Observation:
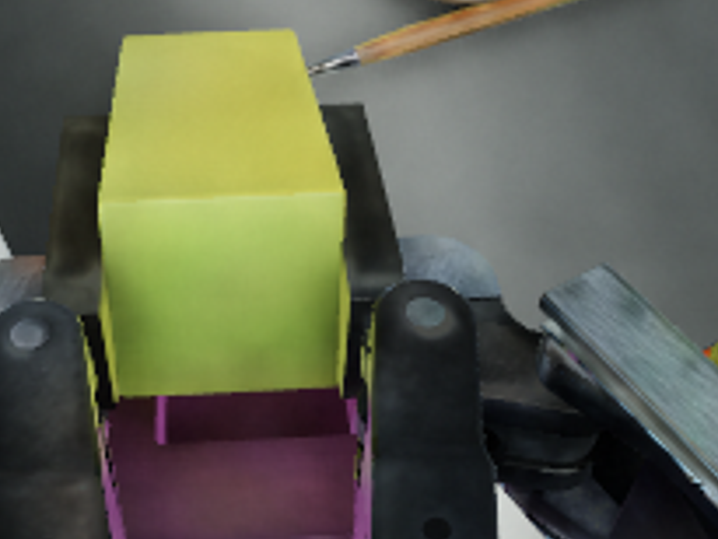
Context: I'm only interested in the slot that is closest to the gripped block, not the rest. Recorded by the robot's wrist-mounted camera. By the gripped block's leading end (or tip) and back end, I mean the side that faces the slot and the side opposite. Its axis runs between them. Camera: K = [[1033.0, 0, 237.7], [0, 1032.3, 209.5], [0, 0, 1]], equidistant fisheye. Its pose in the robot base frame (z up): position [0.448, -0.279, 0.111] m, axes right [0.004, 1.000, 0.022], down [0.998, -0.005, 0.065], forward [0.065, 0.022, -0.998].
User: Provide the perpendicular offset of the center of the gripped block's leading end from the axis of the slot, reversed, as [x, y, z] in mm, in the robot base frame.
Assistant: [-0.4, 4.9, -0.3]

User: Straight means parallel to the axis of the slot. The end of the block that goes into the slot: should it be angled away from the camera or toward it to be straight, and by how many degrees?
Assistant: Away from the camera, 6°

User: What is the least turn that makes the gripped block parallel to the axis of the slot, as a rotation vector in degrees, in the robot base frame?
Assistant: [0, 6, 0]

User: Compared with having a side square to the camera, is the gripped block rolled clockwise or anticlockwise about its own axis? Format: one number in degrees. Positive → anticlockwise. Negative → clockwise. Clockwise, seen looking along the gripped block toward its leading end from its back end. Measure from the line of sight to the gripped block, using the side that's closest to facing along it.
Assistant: 1

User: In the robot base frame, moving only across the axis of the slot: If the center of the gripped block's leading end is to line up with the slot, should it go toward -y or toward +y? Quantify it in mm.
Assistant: +y, 4.9 mm
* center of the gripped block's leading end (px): [220, 274]
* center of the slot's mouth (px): [252, 298]
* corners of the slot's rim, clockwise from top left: [161, 196], [324, 189], [372, 433], [155, 444]
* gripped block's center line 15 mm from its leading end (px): [217, 189]
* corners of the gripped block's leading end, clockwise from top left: [133, 189], [294, 182], [339, 389], [118, 400]
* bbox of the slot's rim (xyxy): [155, 189, 372, 444]
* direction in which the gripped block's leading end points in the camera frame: [0.02, 0.88, 0.48]
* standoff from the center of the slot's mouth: 5.5 mm
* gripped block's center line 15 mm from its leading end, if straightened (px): [217, 194]
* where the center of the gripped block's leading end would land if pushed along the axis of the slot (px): [221, 301]
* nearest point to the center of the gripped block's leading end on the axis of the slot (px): [251, 271]
